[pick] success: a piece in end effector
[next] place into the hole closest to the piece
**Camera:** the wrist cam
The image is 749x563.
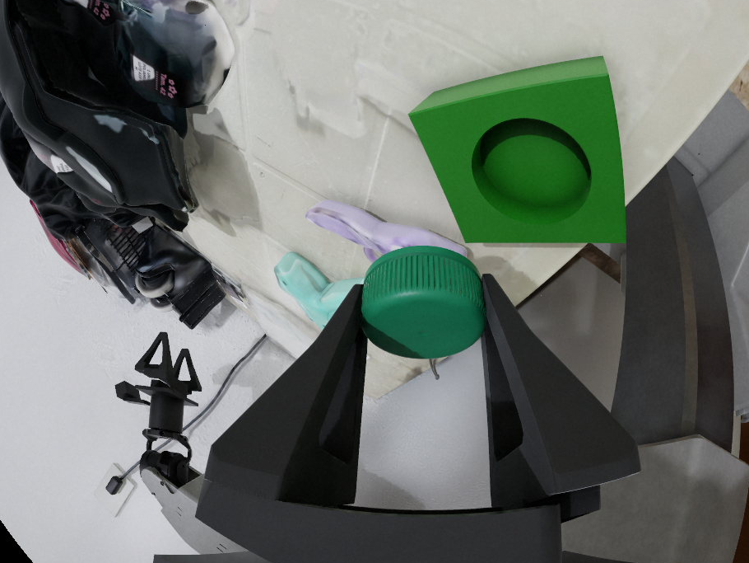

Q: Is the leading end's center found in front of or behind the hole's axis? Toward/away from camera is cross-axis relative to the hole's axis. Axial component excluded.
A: Behind

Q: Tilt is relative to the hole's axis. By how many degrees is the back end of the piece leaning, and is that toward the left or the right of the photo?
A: 23.1°, toward the right.

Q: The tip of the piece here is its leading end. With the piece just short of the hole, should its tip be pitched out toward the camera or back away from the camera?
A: Out toward the camera

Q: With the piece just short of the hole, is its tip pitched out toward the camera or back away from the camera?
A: Back away from the camera
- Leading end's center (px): [422, 288]
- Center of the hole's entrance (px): [530, 176]
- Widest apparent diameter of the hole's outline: 123 px
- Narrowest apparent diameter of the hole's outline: 102 px
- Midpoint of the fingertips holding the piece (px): [422, 290]
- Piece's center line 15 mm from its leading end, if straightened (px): [404, 321]
